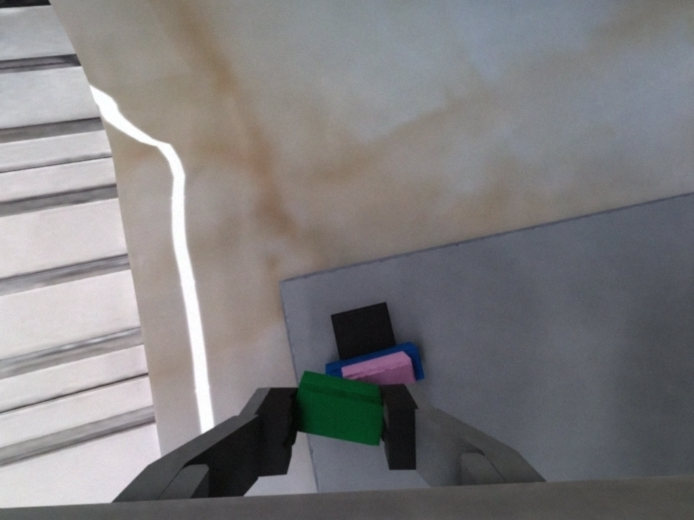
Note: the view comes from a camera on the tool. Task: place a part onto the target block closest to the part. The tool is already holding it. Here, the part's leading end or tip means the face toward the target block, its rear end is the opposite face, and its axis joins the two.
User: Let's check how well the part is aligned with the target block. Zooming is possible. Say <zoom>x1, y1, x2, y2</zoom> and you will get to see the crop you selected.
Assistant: <zoom>200, 250, 470, 520</zoom>
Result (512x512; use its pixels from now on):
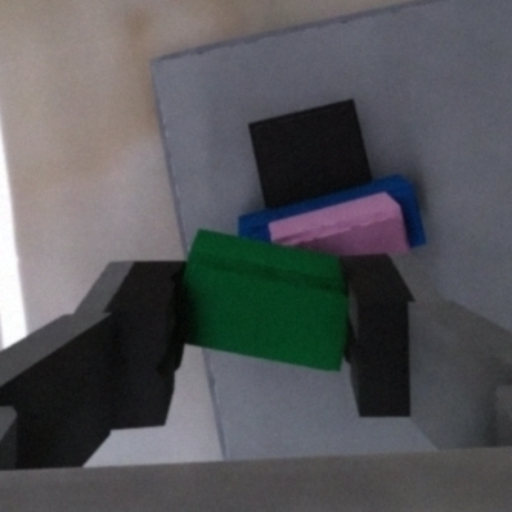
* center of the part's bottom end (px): [264, 281]
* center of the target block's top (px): [346, 260]
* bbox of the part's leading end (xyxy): [180, 228, 345, 335]
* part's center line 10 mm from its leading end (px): [264, 313]
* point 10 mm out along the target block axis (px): [360, 285]
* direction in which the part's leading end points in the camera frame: [-0.04, 0.08, 1.00]
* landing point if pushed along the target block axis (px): [262, 265]

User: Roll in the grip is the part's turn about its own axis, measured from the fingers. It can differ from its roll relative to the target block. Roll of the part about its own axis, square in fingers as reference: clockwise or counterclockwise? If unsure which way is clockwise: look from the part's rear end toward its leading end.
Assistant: clockwise

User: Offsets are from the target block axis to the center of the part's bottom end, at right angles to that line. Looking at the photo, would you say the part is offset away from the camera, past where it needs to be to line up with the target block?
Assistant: No

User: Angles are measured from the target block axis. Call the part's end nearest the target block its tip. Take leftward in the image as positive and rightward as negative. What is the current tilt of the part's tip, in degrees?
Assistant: -4°

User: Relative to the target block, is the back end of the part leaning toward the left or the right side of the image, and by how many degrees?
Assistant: Toward the left side, 4 degrees

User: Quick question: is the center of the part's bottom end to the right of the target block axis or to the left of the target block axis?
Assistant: left

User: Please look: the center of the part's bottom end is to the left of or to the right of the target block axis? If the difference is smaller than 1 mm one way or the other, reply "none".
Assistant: left

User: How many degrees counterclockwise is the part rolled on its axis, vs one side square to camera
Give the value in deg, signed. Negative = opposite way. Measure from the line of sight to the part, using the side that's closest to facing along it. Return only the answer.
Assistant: -12

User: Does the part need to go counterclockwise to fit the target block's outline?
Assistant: Yes

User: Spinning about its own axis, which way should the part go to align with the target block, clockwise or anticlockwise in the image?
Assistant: It should go anticlockwise.
